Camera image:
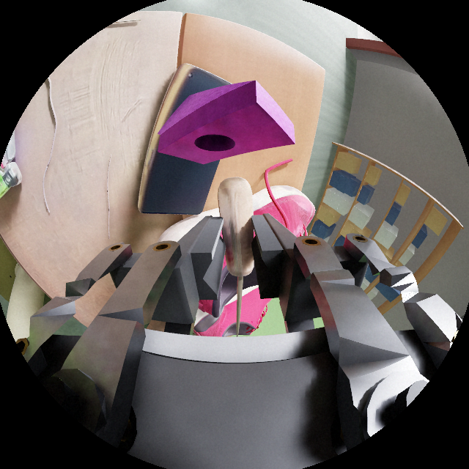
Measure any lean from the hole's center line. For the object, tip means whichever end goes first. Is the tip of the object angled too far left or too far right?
Too far left
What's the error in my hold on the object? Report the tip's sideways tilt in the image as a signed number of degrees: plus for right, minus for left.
-8°
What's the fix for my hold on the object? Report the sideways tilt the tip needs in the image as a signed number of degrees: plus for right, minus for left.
8°
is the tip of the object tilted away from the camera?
no
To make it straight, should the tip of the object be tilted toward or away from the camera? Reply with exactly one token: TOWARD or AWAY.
AWAY
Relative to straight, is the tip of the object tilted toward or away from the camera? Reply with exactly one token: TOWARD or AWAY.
TOWARD
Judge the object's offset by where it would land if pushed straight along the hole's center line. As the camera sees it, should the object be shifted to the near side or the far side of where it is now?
the far side
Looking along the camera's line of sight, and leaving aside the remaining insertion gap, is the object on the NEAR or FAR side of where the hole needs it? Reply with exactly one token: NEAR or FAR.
NEAR
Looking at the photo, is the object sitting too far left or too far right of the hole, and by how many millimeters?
Too far right, 13.2 mm
